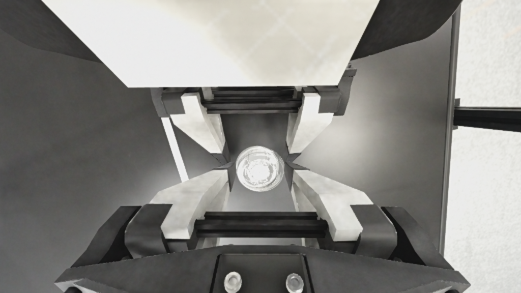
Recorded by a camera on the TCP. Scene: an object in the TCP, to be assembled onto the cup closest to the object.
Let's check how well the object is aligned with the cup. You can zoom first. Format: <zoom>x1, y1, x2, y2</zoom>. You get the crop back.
<zoom>210, 100, 310, 200</zoom>
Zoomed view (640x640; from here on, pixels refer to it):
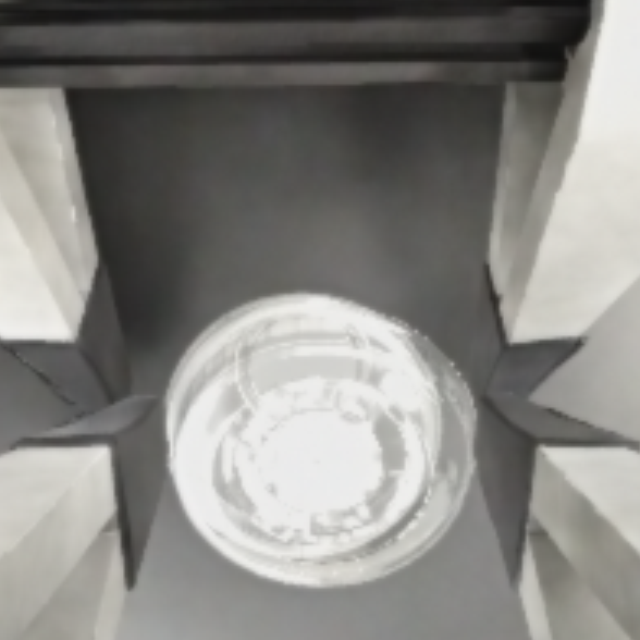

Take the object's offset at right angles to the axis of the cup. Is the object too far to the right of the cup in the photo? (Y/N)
Y

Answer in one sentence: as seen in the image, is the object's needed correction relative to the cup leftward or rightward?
Its needed correction is leftward.

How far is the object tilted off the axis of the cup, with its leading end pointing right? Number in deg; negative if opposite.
1

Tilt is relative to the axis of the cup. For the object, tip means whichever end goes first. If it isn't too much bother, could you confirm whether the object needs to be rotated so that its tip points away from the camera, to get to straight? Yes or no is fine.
Yes

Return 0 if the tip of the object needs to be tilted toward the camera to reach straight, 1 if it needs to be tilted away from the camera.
1
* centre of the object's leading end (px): x=321, y=444
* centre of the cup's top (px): x=302, y=431
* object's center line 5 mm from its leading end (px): x=321, y=463
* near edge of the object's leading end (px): x=320, y=302
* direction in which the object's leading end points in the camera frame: [0.00, -0.44, 0.90]
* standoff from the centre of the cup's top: 5.7 mm
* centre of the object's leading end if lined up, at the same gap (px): x=302, y=445
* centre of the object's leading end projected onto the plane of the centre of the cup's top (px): x=321, y=431
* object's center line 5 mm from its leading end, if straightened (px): x=322, y=457
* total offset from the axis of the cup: 3.0 mm
